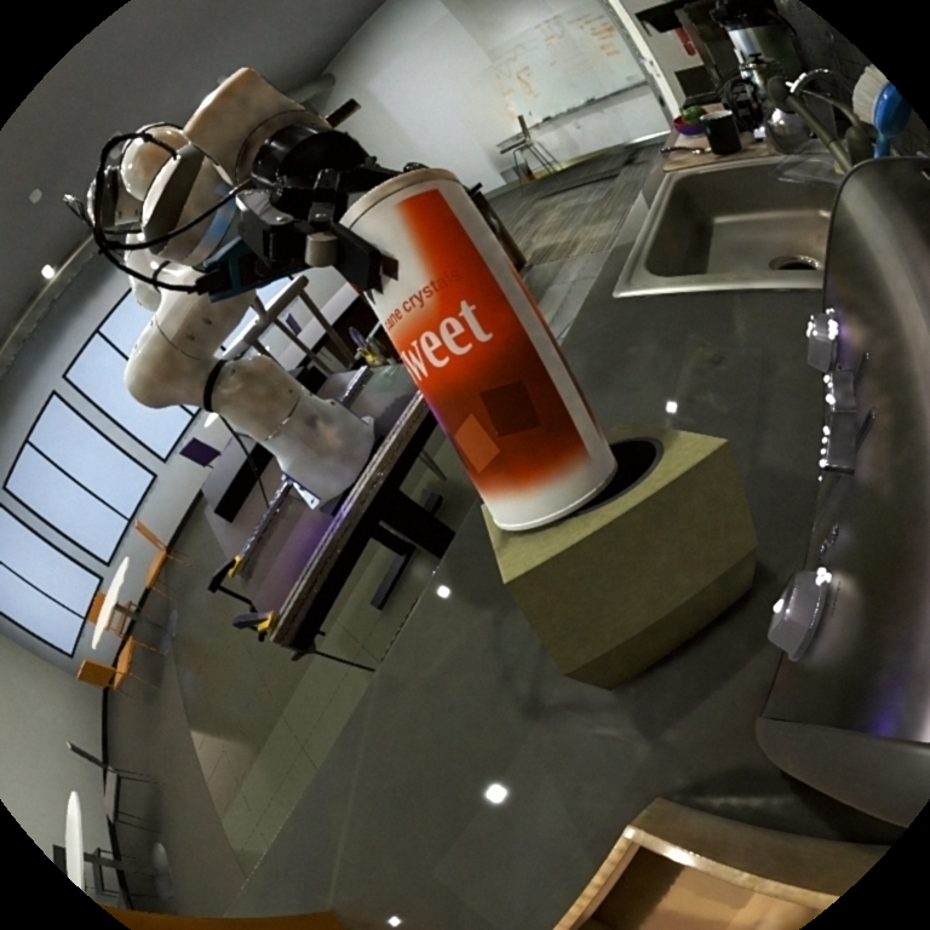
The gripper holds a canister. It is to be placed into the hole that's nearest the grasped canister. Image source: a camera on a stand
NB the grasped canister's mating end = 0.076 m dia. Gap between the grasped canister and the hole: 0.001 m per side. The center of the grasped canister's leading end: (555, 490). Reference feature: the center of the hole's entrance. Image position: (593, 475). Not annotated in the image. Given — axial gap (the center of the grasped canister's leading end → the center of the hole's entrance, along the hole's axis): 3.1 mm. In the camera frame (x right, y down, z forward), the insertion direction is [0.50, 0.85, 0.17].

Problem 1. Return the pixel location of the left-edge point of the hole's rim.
(532, 507)
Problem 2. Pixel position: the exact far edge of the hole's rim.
(581, 458)
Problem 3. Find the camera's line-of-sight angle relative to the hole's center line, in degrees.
70
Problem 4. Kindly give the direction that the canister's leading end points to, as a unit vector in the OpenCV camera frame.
[0.49, 0.85, 0.19]
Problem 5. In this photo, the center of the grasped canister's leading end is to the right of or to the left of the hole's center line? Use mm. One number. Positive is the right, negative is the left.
-23
